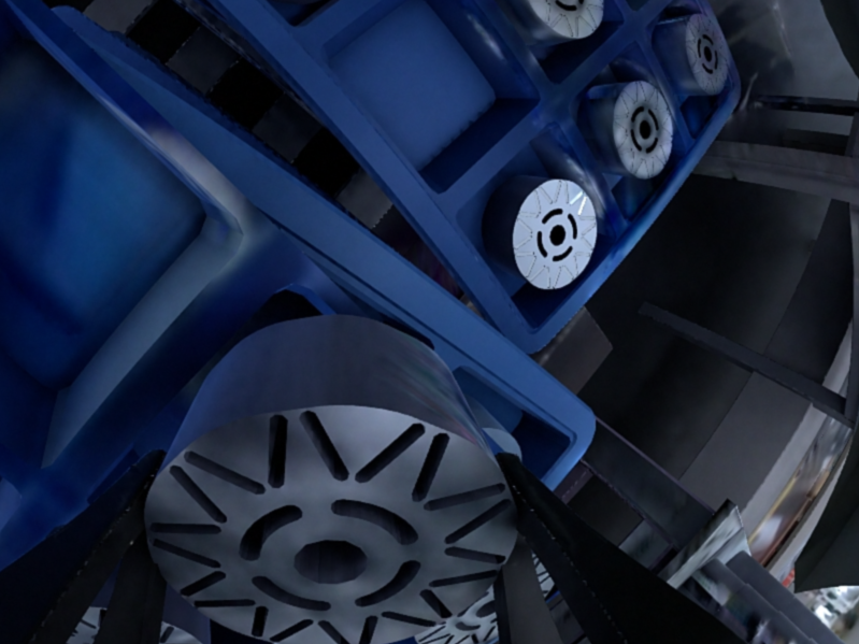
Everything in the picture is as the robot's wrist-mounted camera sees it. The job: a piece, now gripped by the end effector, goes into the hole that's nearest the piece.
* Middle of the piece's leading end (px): [330, 445]
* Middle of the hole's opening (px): [305, 498]
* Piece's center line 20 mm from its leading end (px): [330, 495]
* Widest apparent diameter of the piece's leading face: 274 px
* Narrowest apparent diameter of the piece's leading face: 222 px
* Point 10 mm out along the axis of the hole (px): [310, 519]
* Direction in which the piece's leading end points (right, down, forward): [0.00, -0.30, 0.95]
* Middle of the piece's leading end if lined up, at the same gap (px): [312, 524]
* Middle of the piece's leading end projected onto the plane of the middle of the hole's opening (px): [321, 421]

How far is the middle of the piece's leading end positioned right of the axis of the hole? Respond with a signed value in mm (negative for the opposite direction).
11

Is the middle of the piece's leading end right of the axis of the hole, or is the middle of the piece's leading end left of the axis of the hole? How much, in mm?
11 mm right

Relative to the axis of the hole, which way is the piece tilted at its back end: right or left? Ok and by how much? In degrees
12° left

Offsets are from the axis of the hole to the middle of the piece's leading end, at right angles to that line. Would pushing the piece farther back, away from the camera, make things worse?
No

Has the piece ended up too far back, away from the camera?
No
